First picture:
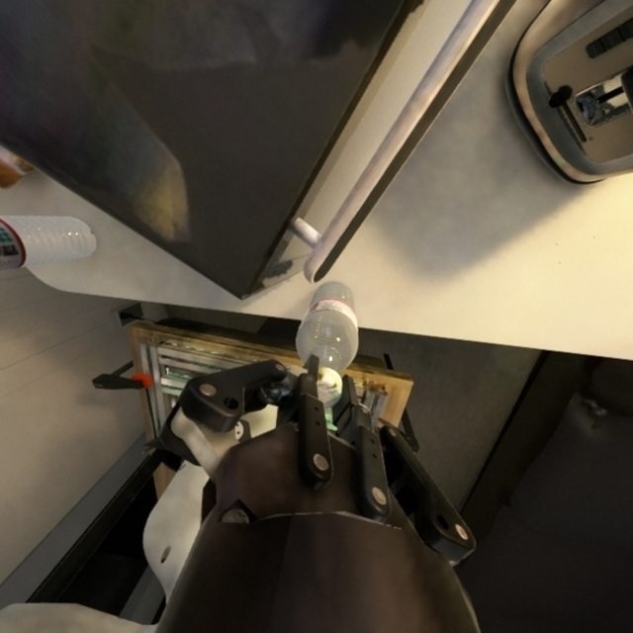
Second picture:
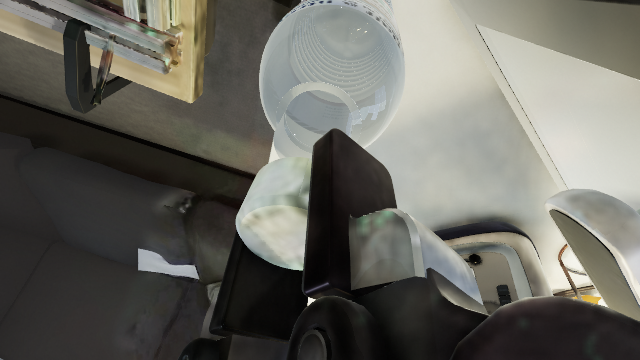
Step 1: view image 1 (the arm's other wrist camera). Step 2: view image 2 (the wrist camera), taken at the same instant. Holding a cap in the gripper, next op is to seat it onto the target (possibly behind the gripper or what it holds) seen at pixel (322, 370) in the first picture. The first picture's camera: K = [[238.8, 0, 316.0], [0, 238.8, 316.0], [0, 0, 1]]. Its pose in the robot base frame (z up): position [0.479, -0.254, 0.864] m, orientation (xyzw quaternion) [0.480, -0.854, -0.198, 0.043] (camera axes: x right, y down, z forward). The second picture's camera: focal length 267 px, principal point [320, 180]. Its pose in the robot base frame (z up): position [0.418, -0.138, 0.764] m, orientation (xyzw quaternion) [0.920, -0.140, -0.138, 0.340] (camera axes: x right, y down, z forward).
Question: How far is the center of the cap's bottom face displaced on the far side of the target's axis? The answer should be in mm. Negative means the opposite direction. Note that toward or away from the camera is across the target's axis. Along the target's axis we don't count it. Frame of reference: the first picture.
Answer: -2.3
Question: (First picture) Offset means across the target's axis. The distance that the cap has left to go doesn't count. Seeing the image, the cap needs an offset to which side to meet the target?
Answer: The left
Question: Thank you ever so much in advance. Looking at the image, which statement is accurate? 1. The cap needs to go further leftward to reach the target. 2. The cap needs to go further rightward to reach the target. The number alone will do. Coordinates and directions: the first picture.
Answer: 1
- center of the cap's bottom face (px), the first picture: [323, 382]
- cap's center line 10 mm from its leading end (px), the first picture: [322, 391]
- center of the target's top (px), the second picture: [310, 147]
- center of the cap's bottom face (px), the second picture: [303, 197]
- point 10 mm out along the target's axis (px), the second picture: [304, 167]
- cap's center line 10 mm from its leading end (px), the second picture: [295, 227]
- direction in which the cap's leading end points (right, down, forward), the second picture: [0.14, -0.66, 0.74]
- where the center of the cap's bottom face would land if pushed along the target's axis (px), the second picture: [315, 155]
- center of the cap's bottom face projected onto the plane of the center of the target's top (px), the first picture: [325, 368]
